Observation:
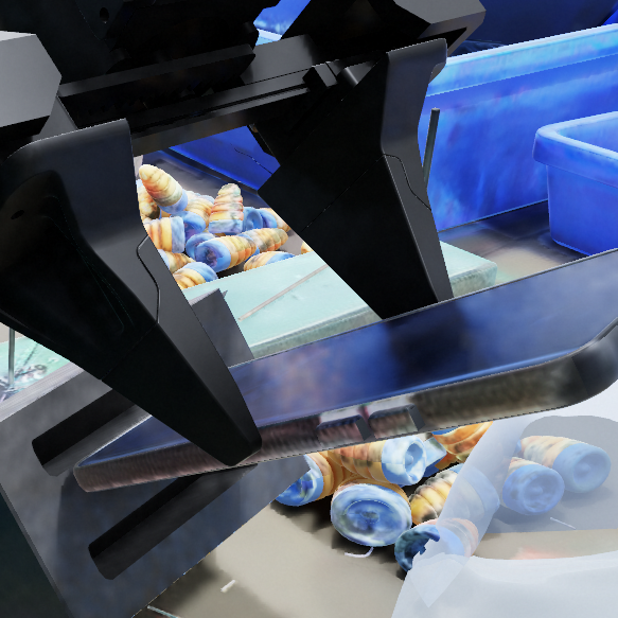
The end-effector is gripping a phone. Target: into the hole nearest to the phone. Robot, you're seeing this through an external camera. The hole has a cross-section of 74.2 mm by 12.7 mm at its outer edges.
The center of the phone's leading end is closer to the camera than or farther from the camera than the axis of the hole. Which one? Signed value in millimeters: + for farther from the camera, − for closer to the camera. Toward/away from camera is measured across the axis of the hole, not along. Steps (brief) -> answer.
Leading end at (149, 429), hole at (128, 403)
Gap along the axis ≈ 0.9 mm
Pushed straight in, it lands at (147, 430)
Its miss has a component of 10.7 px farther from the camera
Scale that way ≈ 2.62 px/mm
Offset = 10.7 / 2.62 = 4.1 mm
=> 4.1

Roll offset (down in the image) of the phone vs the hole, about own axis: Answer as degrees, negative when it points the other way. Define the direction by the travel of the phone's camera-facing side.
-1

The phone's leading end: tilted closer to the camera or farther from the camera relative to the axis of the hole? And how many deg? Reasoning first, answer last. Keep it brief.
If it were straight, the phone would be seen about 38° from end-on
It's seen about 37° from end-on
Its tail end leans 38 - 37 = 1° closer to the camera, so its leading end points farther from the camera
=> 1° farther

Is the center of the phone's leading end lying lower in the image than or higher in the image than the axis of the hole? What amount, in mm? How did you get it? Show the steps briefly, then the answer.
Leading end at (149, 429), hole at (128, 403)
Gap along the axis ≈ 0.9 mm
Pushed straight in, it lands at (147, 430)
Its miss has a component of 31.0 px down in the image
Scale that way ≈ 3.29 px/mm
Offset = 31.0 / 3.29 = 9.4 mm
=> 9.4 mm lower

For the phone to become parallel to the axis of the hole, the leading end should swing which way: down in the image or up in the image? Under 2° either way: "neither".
neither
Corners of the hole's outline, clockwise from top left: (29, 442), (197, 335), (214, 369), (50, 481)
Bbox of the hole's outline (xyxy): [29, 335, 214, 481]
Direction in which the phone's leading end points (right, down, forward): [-0.52, 0.16, 0.84]
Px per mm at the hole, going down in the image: 3.3
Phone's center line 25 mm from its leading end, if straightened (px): (201, 415)
